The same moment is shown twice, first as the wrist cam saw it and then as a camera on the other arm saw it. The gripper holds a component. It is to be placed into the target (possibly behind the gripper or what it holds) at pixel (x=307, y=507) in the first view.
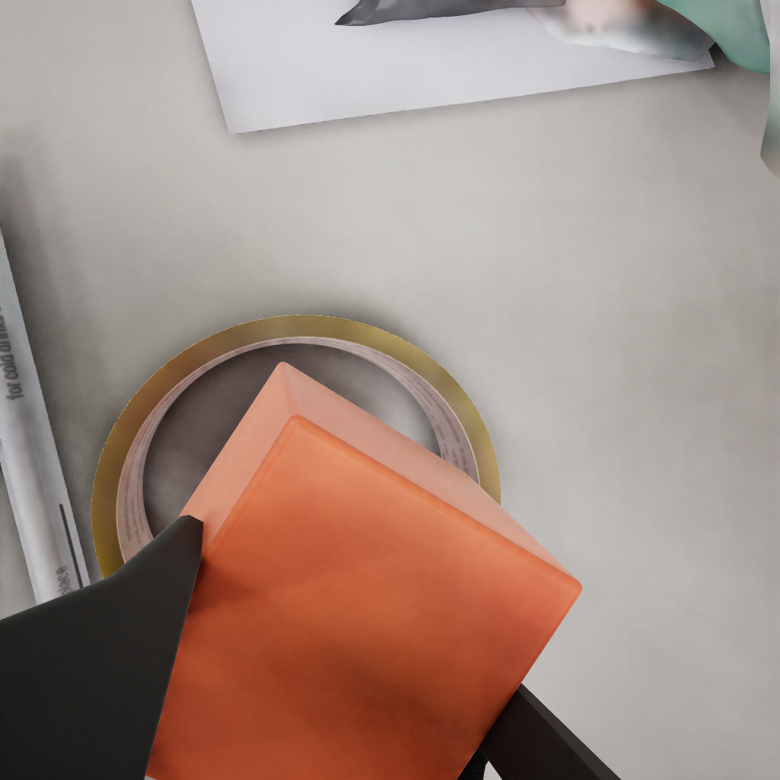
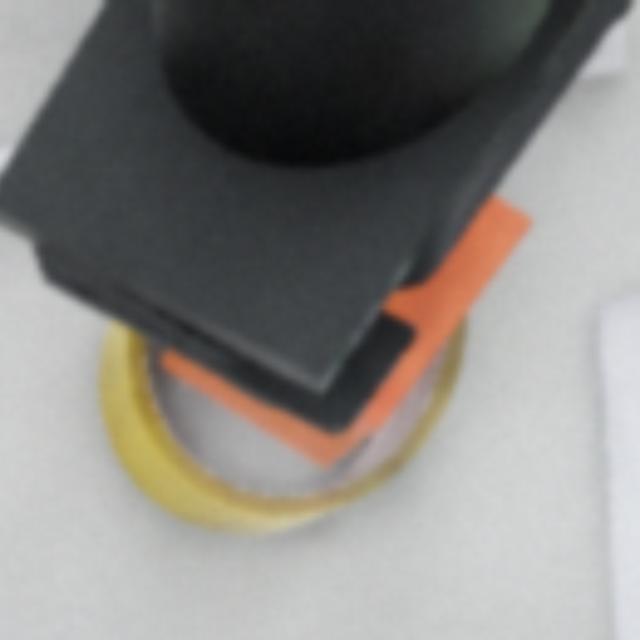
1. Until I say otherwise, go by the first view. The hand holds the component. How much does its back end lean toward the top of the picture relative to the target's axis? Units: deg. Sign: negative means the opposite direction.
-8.1

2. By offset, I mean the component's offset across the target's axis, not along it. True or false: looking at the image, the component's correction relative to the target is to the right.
False

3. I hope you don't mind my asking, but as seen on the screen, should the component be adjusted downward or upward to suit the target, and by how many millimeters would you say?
Upward, 1.3 mm
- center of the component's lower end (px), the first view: (313, 520)
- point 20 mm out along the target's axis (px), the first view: (312, 532)
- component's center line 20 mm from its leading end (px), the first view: (322, 564)
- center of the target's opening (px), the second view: (299, 336)
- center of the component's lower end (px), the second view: (303, 331)
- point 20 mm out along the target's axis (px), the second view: (331, 308)
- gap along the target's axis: 6.4 mm
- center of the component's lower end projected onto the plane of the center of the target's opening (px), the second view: (294, 340)
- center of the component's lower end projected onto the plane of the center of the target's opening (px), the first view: (312, 513)
